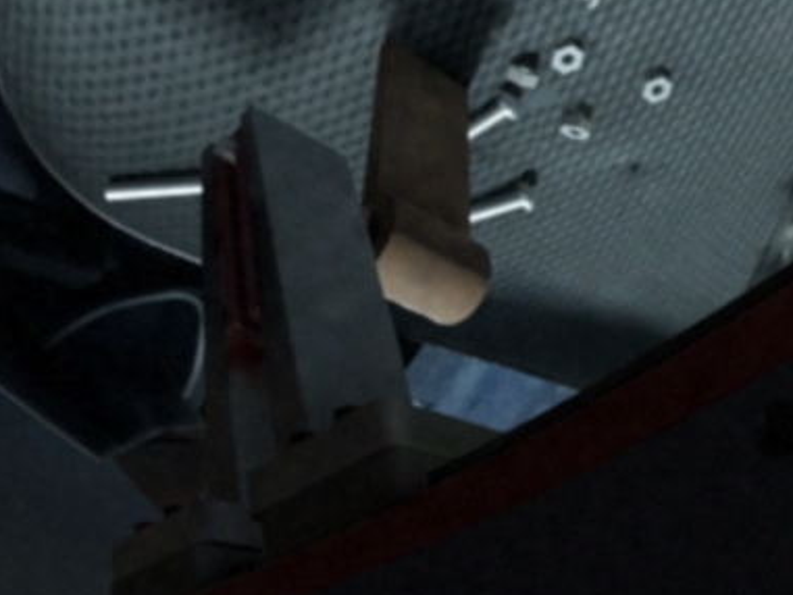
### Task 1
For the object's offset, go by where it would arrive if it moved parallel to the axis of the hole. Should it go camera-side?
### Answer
Yes.
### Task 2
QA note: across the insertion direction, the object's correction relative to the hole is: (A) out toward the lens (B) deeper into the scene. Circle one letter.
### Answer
A
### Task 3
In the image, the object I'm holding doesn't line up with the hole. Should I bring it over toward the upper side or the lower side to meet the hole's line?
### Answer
lower
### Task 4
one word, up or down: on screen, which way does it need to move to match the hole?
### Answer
down
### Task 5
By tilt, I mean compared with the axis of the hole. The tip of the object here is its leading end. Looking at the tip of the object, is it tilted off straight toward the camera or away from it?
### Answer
Away
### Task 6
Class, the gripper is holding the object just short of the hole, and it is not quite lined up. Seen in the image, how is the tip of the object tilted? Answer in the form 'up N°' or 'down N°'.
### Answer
down 3°
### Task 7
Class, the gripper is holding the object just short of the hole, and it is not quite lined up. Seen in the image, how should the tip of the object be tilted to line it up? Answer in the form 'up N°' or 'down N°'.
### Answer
up 3°
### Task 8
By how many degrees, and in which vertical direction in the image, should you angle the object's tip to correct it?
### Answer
3° up
